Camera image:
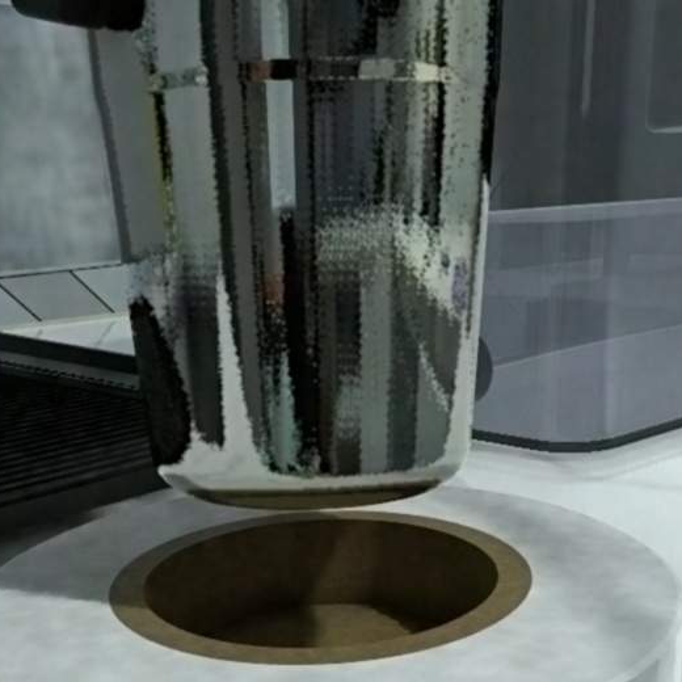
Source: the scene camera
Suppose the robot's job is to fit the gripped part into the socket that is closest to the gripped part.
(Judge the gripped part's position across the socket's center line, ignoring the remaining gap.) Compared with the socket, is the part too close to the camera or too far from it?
Too far
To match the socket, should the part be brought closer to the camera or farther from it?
Closer
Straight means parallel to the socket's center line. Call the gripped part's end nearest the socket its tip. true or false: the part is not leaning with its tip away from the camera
true
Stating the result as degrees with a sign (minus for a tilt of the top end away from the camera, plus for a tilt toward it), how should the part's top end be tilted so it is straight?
+5°
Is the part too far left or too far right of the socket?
left
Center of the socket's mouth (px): (320,573)
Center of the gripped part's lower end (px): (312,484)
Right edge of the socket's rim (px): (498,565)
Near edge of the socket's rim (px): (324,647)
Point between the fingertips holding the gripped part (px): (268,87)
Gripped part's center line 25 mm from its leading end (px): (308,337)
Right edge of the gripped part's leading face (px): (452,480)
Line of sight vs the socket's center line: 69°
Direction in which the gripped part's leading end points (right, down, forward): [0.03, 0.98, 0.21]
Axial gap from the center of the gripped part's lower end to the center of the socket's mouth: 15 mm
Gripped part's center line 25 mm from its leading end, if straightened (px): (306,339)
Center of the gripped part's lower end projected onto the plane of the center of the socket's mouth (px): (316,564)
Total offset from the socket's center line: 5 mm
